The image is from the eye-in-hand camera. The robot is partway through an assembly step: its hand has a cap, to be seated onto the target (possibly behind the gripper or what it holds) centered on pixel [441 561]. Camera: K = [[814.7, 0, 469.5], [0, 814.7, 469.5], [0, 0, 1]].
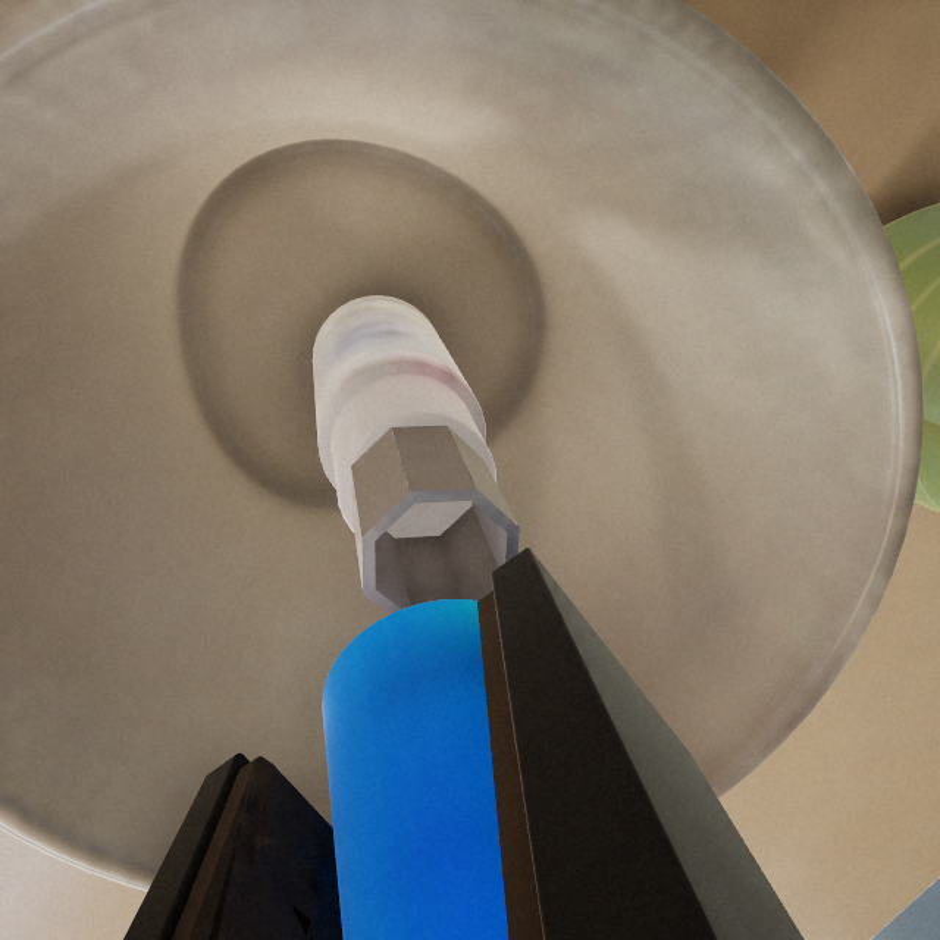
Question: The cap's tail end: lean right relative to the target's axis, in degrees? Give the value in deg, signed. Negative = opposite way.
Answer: +1
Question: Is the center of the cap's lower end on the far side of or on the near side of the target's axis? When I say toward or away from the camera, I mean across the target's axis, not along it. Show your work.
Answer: Leading end at [437, 689], target at [441, 561]
Gap along the axis ≈ 10.6 mm
Pushed straight on, it lands at [423, 630]
Its miss has a component of 61.0 px to the far side
Scale that way ≈ 7.31 px/mm
Offset = 61.0 / 7.31 = 8.3 mm
Answer: far side
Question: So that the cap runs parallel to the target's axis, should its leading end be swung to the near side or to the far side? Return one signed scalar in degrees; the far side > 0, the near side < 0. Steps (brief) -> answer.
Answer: If it were straight, the cap would be seen about 40° from end-on
It's seen about 46° from end-on
Its tail end leans 46 - 40 = 6° to the far side, so its leading end points to the near side
Answer: +6
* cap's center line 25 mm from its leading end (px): [497, 915]
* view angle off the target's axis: 32°
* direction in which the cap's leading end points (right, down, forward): [-0.22, -0.48, 0.85]
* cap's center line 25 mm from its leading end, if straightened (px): [488, 898]
